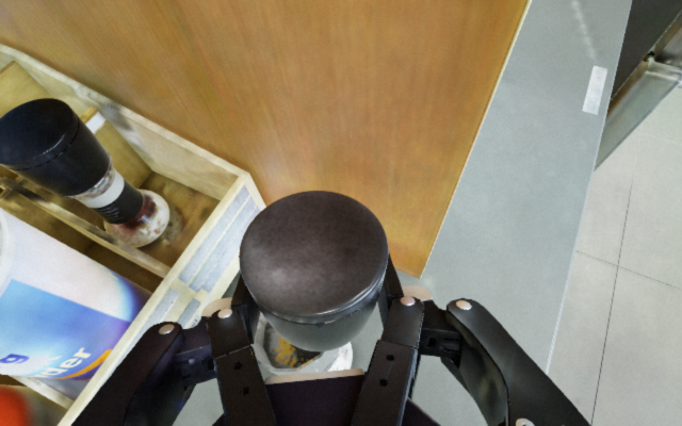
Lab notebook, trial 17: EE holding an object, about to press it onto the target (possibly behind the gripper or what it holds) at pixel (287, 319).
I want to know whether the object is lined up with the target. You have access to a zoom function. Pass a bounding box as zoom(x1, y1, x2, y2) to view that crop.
zoom(160, 126, 460, 426)
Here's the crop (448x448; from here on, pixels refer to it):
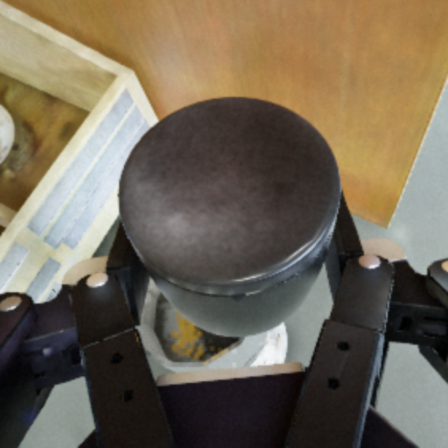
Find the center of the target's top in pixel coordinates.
(189,289)
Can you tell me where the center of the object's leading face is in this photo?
(239,260)
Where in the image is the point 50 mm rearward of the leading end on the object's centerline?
(228,176)
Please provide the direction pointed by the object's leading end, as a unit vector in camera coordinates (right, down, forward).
[0.02, 0.62, 0.78]
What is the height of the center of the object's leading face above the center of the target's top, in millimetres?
6.7 mm
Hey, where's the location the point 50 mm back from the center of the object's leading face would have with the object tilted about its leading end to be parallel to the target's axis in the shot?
(217,207)
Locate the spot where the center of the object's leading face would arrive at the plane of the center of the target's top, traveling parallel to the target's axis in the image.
(242,265)
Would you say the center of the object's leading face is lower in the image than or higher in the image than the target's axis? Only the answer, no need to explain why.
Higher
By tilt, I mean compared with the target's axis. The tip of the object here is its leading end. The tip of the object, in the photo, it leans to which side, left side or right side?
left
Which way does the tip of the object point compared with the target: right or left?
Left
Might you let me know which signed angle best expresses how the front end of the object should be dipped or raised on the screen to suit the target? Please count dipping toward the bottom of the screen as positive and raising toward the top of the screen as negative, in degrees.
-10°
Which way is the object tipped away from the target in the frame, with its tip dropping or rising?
dropping
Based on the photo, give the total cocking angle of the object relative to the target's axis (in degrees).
11 deg
